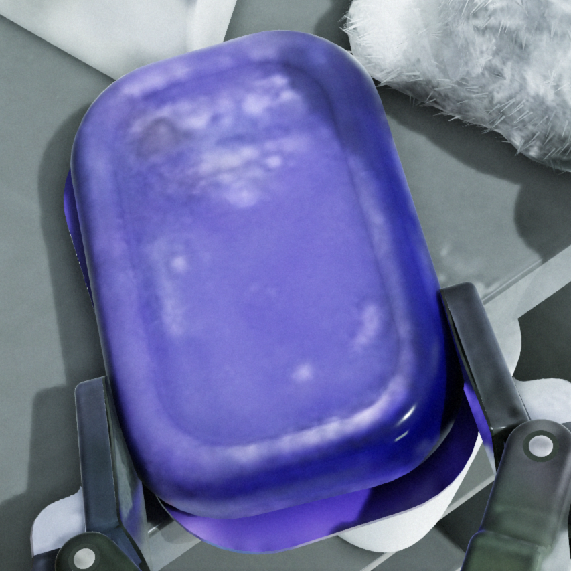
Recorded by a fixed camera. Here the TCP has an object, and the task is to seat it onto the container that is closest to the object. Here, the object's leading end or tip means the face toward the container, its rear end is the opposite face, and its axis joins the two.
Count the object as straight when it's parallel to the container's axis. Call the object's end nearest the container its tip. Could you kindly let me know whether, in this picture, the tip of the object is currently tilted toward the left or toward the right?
The tip is tilted toward the right.
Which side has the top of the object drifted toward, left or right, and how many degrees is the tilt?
Left, 10°
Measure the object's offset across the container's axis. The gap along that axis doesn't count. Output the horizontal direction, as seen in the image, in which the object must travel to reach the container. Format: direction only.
right
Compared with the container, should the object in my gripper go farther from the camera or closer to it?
It should go closer to the camera.
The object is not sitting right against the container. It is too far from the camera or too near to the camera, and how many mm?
Too far from the camera, by 4.3 mm.
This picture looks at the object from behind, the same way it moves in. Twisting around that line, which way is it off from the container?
Clockwise.
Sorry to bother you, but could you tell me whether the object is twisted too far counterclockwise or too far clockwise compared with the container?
Clockwise
